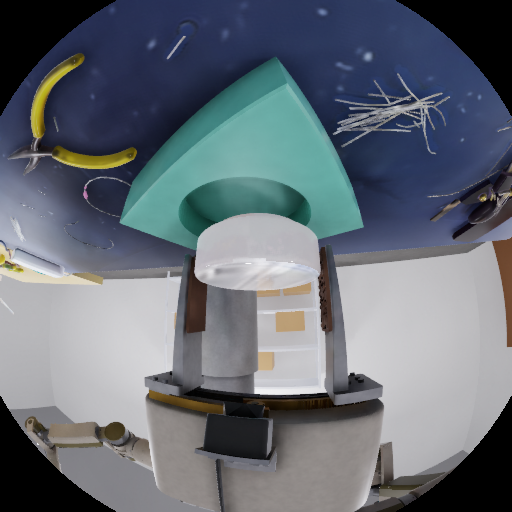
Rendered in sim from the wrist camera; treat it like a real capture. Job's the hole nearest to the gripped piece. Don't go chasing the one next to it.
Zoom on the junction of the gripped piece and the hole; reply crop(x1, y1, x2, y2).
crop(90, 100, 350, 360)
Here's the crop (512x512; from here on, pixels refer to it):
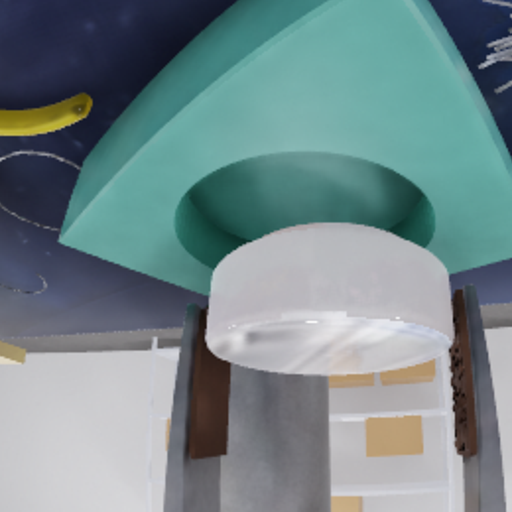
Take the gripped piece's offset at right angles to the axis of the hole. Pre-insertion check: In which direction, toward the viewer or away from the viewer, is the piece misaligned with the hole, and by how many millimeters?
Away from the viewer, 16.7 mm
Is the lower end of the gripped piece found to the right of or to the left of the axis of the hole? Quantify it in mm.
right, 8.3 mm
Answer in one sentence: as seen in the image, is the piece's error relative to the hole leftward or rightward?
Its error is rightward.
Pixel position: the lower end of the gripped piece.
x=330, y=270
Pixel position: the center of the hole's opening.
x=304, y=238
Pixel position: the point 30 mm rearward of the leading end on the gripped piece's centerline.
x=330, y=355
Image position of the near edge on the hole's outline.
x=298, y=151
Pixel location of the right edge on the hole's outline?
x=431, y=239
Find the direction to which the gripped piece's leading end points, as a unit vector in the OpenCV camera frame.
[0.00, -0.94, 0.34]
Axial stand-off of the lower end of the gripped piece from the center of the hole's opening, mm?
3.1 mm
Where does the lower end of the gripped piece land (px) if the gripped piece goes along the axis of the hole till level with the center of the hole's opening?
x=330, y=261
